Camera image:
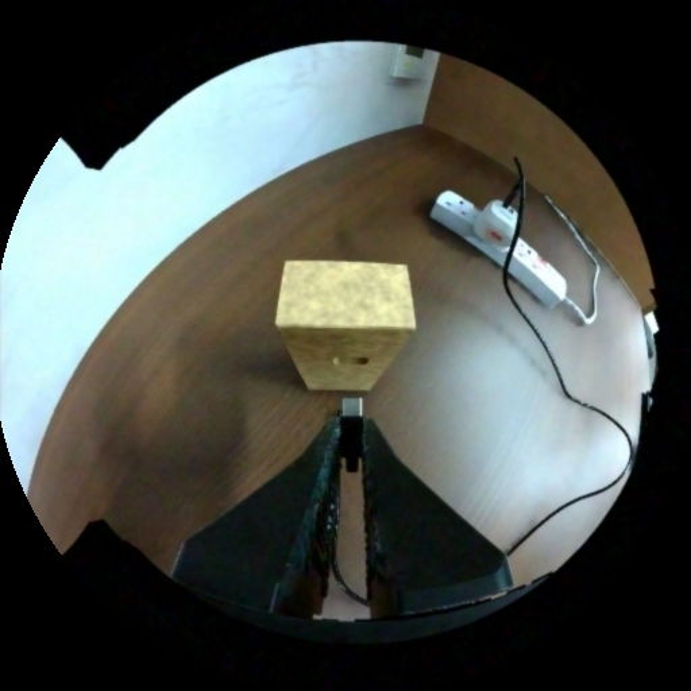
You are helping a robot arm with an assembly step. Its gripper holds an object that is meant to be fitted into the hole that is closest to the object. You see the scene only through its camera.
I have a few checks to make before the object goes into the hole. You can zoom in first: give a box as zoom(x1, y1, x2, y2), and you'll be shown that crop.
zoom(240, 310, 410, 480)
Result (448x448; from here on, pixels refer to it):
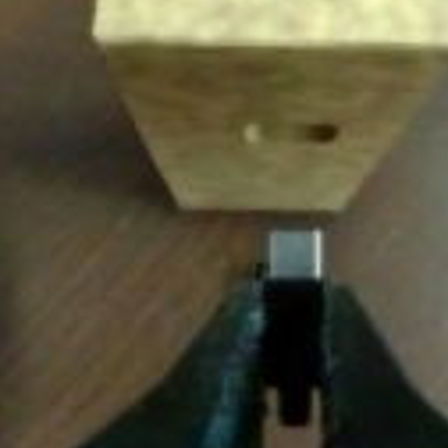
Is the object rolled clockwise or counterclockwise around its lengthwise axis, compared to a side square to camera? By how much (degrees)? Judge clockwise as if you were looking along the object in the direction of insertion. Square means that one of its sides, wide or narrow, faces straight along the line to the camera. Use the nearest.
Clockwise, 6 degrees
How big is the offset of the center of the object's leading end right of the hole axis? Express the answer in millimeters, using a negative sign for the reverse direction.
0.7
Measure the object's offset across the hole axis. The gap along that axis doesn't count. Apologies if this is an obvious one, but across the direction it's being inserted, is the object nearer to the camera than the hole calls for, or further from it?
nearer
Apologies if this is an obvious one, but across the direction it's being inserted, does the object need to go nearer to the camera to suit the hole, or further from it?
further
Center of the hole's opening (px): (291,133)
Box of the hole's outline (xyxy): [245, 123, 339, 143]
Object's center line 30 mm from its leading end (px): (294,415)
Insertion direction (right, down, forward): [0.00, -0.93, 0.36]
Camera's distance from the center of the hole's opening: 11.1 cm
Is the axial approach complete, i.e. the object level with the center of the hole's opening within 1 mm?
No
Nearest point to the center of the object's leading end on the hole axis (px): (291,234)
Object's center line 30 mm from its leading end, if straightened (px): (295,418)
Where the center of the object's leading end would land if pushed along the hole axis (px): (295,127)
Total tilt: 6 degrees
